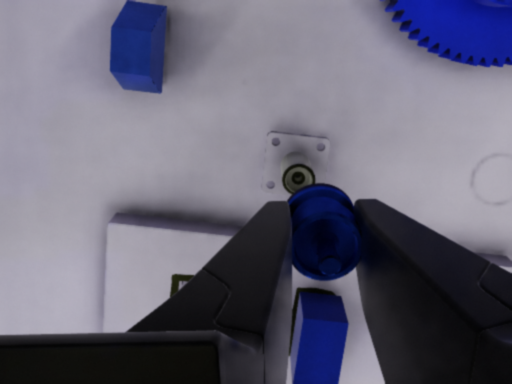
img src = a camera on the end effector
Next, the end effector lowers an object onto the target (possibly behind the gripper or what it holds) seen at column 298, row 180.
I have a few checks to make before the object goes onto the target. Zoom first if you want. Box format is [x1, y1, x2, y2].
[220, 100, 420, 300]
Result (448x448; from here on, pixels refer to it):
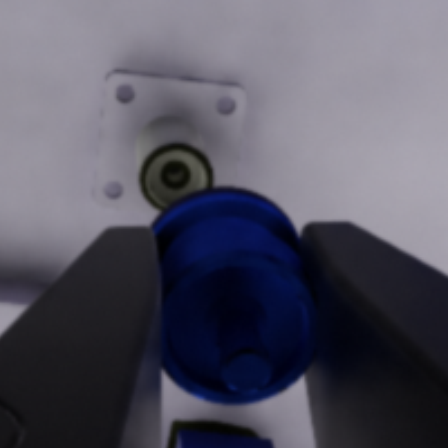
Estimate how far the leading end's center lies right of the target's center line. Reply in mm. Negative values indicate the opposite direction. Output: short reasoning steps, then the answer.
Leading end at (219, 259), target at (176, 180)
Gap along the axis ≈ 30.4 mm
Pushed straight on, it lands at (195, 171)
Its miss has a component of 20.5 px right
Scale that way ≈ 8.86 px/mm
Offset = 20.5 / 8.86 = 2.3 mm
So: 2.3
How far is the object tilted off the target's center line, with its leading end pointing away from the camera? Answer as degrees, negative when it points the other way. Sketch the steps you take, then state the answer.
Leading end at (219, 259)
20 mm back along its center line: (244, 358)
If it were straight, that would be at (243, 346)
The difference has a component of 11.9 px away from the camera
At about 12.26 px/mm, that's 11.9 / 12.26 = 1.0 mm
Its back end leans asin(1.0 / 20) = 3° that way, so its leading end points toward the camera
So: -3
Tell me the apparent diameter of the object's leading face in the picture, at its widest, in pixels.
163
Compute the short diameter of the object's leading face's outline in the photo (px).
146
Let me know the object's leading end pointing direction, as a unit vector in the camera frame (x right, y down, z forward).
[0.01, -0.33, 0.94]
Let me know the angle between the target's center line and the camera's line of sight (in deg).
16
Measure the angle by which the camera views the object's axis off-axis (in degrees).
23
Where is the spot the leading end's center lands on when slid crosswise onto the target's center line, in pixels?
(196, 270)
